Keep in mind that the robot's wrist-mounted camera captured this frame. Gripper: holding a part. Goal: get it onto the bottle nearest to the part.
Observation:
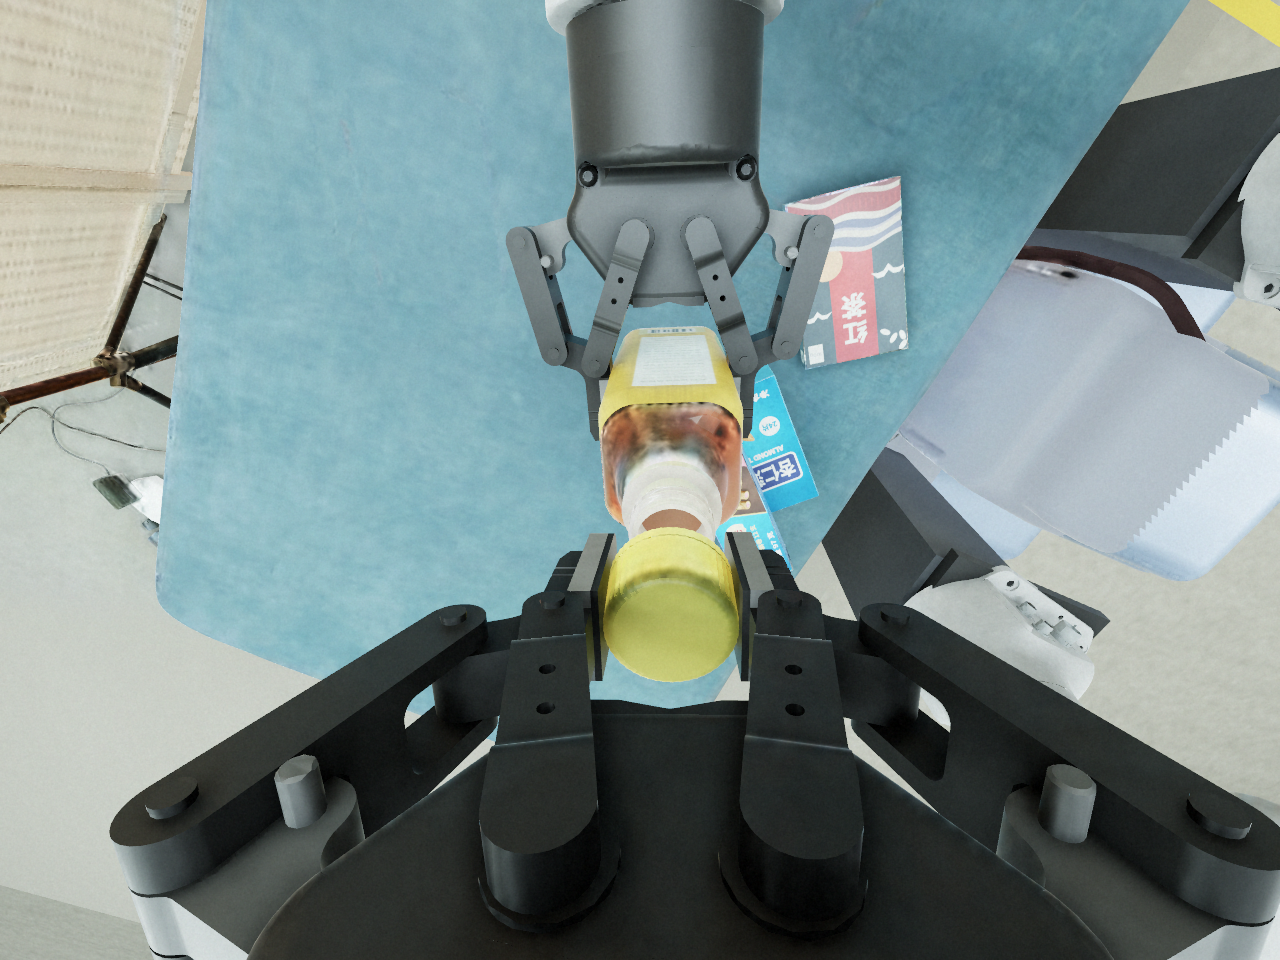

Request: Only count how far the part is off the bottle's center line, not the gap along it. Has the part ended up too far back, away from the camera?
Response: No
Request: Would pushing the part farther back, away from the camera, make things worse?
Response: No
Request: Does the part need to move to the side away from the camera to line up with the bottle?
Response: Yes
